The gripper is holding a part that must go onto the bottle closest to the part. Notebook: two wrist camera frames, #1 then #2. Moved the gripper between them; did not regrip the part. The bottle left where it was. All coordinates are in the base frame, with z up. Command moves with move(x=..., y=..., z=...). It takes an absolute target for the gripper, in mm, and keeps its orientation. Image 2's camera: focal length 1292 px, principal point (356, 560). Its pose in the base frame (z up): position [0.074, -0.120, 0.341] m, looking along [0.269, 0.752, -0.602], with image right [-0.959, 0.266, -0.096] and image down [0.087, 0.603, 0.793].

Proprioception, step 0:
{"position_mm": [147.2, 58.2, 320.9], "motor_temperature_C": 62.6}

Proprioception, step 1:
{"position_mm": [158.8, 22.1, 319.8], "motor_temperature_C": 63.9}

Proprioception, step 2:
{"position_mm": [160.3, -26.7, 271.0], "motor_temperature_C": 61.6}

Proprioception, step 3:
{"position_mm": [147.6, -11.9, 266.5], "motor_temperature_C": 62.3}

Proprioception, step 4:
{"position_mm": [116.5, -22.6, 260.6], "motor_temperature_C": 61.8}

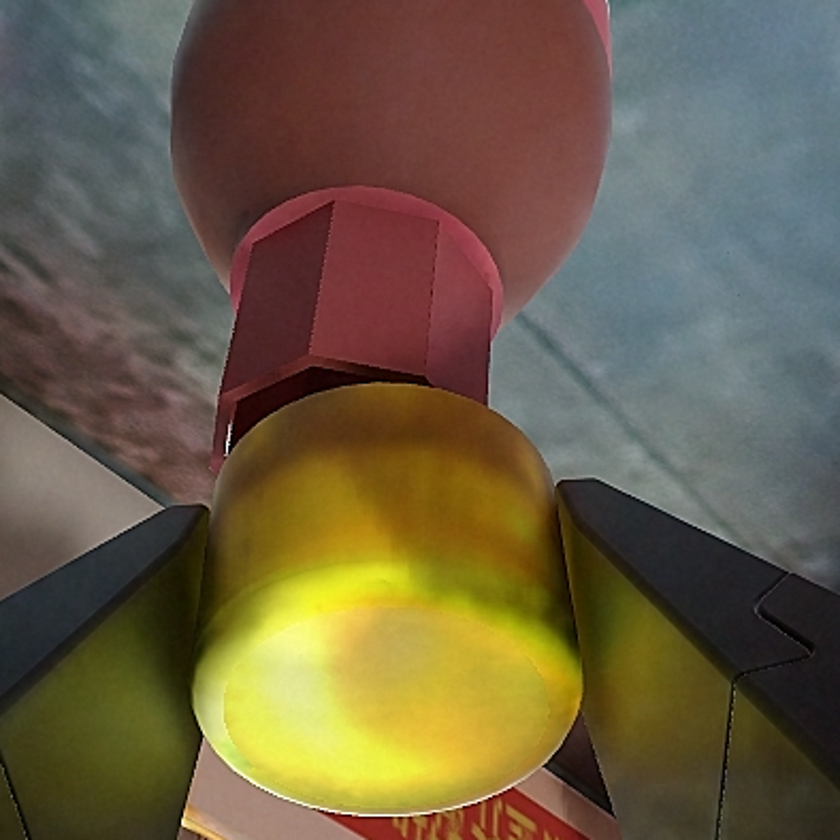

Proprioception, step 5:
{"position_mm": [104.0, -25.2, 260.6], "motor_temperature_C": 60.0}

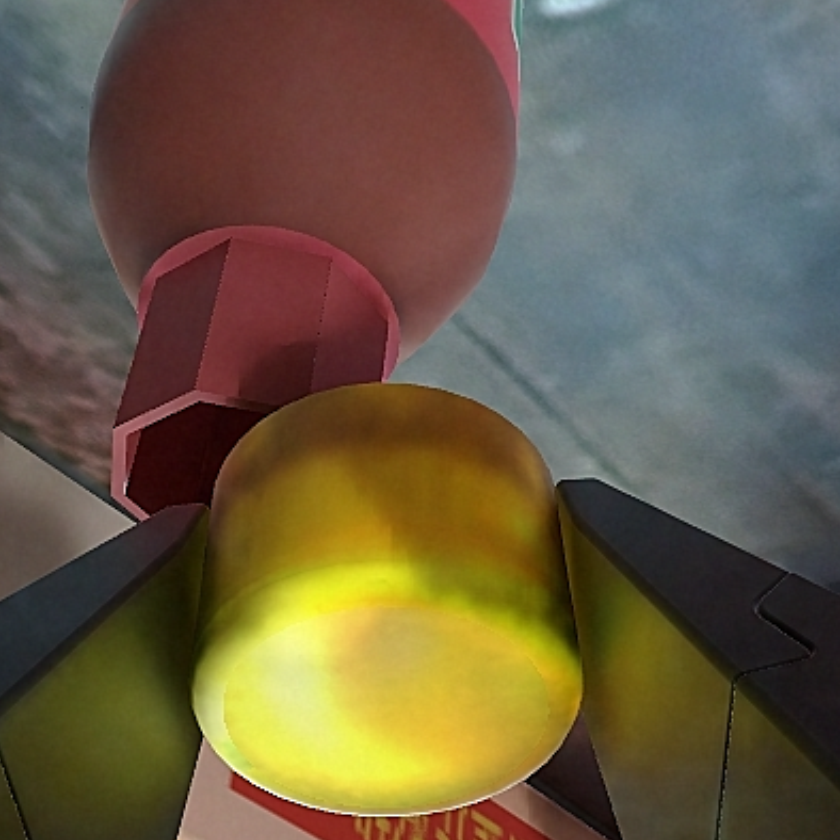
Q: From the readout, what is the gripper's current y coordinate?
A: -25.2
